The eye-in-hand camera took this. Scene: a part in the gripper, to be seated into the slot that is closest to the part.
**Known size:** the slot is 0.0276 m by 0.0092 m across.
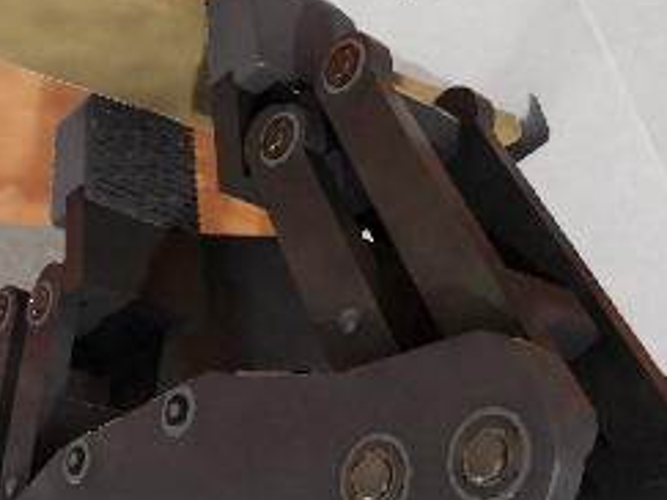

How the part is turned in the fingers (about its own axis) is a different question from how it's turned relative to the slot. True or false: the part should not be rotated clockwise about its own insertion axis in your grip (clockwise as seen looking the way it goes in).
True
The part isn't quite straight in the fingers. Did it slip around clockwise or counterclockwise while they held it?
It slipped around clockwise, 10 degrees.
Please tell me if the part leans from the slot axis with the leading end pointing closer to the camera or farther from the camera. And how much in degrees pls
0°
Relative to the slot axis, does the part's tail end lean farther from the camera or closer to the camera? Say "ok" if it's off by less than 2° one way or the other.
ok
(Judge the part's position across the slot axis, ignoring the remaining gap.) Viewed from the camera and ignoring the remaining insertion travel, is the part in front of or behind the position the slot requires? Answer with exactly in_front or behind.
behind
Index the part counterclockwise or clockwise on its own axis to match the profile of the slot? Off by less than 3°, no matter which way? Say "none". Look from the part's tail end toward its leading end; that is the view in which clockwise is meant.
counterclockwise
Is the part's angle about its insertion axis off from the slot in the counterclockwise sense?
No.
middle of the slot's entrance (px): x=480, y=158
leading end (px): x=467, y=153
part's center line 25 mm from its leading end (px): x=359, y=120
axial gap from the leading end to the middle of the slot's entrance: 1.4 mm
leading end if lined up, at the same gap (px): x=475, y=157
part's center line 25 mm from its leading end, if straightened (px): x=356, y=129
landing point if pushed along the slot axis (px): x=473, y=154
